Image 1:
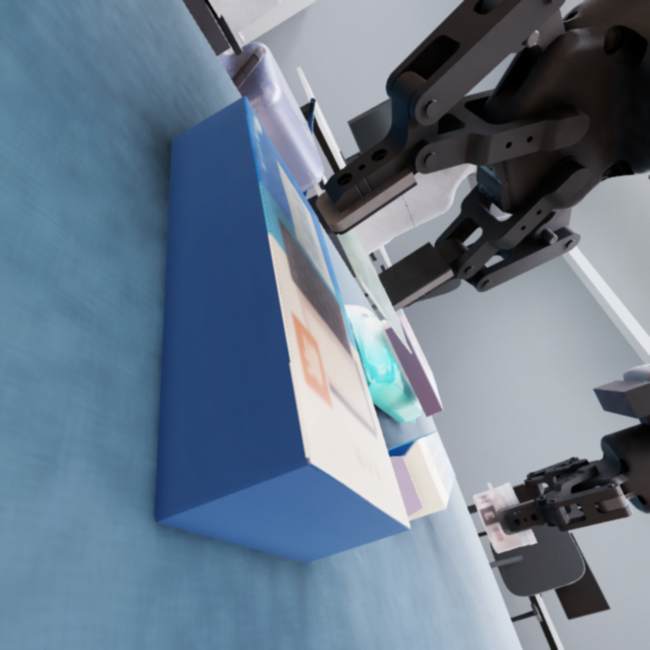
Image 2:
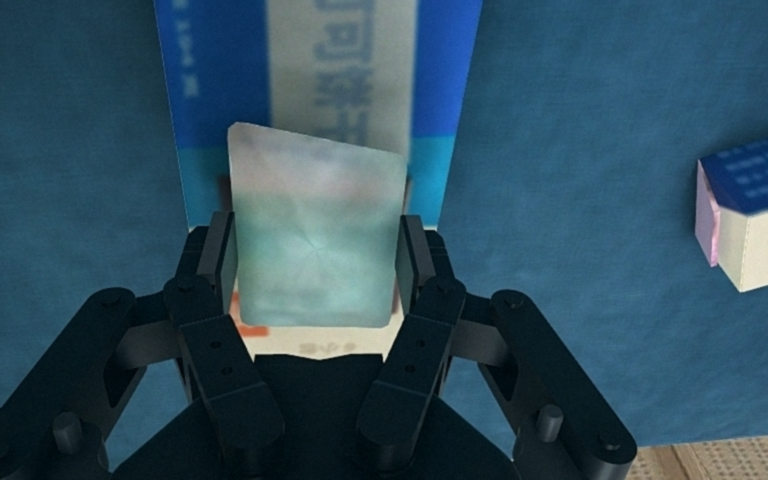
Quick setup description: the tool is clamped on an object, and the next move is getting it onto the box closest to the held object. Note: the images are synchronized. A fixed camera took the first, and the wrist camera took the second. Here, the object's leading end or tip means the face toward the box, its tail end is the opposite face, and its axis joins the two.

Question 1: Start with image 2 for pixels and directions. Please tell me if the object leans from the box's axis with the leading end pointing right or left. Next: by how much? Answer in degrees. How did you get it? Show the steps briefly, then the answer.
Leading end at (318, 236)
10 mm back along its center line: (318, 254)
If it were straight, that would be at (320, 256)
The difference has a component of 1.6 px left
At about 3.04 px/mm, that's 1.6 / 3.04 = 0.5 mm
Its tail end leans asin(0.5 / 10) = 3° that way, so its leading end points right
Answer: Right, 3 degrees

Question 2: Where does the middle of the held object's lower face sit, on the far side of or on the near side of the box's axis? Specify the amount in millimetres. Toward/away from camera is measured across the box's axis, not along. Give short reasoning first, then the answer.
Image 2: leading end at (318, 236), box at (318, 197)
Image 1: leading end at (356, 262), box at (317, 280)
Let g be the gap along the axis, d the offset away from image 2's camera, and s the offset to the right in image 2
s ≈ -0.8 mm
In image 2 it looks 13.4 mm out along the axis: 0.62 g + 0.78 d = 13.4
In image 1 it looks 20.1 mm out along the axis: 0.98 g - 0.12 d + 0.14 s = 20.1
Solving: g = 20.7 mm, d = 0.7 mm
Answer: Far side, 0.7 mm

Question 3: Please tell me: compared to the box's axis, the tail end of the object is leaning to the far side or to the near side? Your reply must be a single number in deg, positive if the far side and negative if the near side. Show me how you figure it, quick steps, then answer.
If it were straight, the object would be seen about 42° from end-on
It's seen about 37° from end-on
Its tail end leans 42 - 37 = 5° to the near side, so its leading end points to the far side
Answer: -5

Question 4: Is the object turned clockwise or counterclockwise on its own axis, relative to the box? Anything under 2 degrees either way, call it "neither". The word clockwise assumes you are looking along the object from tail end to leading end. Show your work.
Across its leading end, its midline runs from (235, 234) to (400, 238)
Matched to the box, that would run from (235, 234) to (400, 238)
So it's rolled about 0°
Answer: neither
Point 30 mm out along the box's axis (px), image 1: (375, 253)
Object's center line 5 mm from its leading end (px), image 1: (365, 256)
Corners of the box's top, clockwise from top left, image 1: (245, 93), (319, 216), (413, 528), (312, 463)
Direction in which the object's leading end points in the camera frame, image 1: [-0.85, 0.49, 0.20]
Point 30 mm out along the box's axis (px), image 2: (322, 253)
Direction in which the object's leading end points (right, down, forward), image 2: [-0.07, -0.61, 0.79]
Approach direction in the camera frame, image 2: [-0.13, -0.67, 0.73]
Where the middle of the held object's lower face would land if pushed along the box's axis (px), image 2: (316, 199)
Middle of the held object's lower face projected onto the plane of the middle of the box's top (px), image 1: (317, 280)

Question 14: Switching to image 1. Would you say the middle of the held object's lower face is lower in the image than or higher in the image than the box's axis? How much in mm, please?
0.0 mm
